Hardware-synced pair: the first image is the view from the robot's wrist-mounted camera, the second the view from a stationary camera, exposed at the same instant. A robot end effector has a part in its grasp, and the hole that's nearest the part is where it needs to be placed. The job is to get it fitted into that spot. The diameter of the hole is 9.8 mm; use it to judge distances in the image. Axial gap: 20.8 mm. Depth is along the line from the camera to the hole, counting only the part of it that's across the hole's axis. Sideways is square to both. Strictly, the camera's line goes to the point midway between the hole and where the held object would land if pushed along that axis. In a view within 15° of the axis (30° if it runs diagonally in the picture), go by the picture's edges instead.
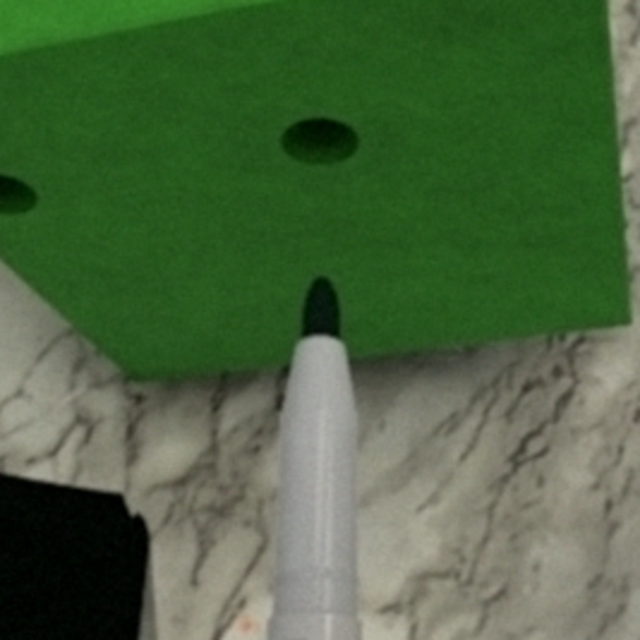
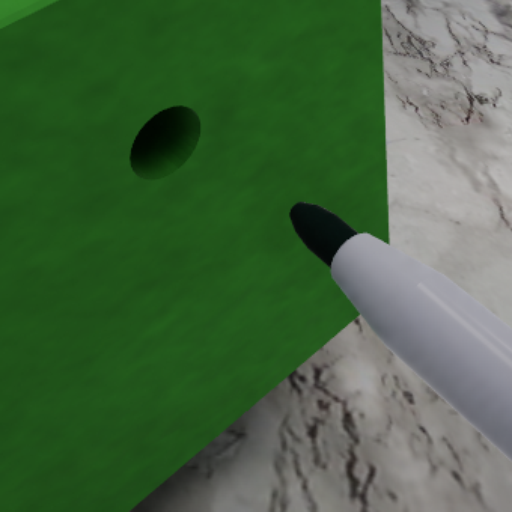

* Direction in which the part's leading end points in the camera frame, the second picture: [-0.71, -0.49, 0.50]
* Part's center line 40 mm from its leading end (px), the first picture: (314, 618)
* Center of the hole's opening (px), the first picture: (320, 142)
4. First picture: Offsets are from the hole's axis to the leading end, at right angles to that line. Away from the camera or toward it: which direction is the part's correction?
Away from the camera.
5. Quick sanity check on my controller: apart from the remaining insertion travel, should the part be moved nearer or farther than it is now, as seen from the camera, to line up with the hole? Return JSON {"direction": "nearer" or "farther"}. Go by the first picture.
{"direction": "farther"}
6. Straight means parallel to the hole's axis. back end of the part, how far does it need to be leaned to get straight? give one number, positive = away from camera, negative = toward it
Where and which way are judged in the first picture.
-2.4°
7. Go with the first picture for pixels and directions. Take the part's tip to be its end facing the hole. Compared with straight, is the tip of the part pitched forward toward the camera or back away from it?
The tip is pitched forward toward the camera.
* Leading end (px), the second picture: (292, 206)
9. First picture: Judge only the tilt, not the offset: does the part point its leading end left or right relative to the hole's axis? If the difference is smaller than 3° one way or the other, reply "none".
none
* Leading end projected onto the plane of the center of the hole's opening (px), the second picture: (171, 113)
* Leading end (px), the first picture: (322, 275)
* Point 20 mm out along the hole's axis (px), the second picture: (280, 234)
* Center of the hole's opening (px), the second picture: (166, 143)
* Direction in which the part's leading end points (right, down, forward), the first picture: [0.01, -0.96, 0.27]
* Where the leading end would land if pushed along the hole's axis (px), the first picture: (323, 122)
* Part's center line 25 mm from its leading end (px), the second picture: (470, 357)
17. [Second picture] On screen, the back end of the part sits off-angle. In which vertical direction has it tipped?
Down
